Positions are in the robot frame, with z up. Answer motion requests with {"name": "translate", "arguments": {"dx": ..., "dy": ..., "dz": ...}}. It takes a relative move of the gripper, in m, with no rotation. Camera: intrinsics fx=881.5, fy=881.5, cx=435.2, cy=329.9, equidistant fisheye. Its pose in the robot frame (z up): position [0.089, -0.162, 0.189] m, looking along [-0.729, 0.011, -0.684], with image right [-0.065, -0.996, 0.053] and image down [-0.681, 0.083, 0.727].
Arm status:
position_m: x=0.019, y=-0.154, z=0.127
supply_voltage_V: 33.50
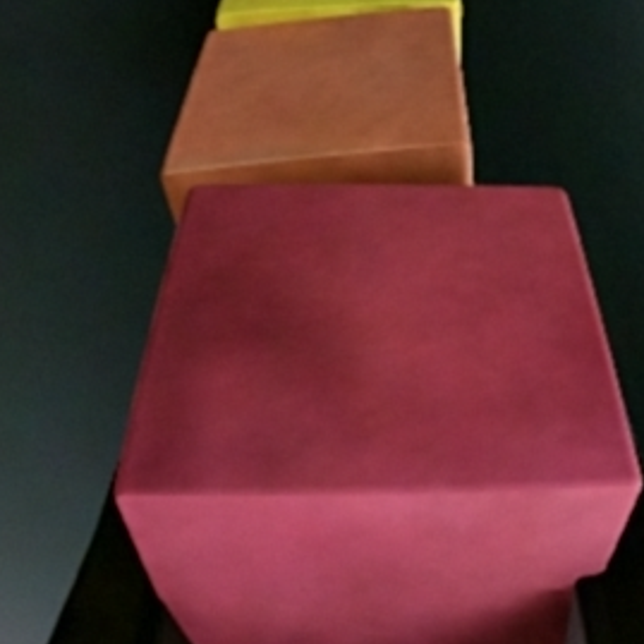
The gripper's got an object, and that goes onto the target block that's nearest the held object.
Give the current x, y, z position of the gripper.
x=0.019, y=-0.154, z=0.127

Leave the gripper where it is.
{"name": "translate", "arguments": {"dx": 0.000, "dy": 0.000, "dz": 0.000}}

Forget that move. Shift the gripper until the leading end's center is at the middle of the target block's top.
{"name": "translate", "arguments": {"dx": -0.005, "dy": 0.006, "dz": -0.011}}
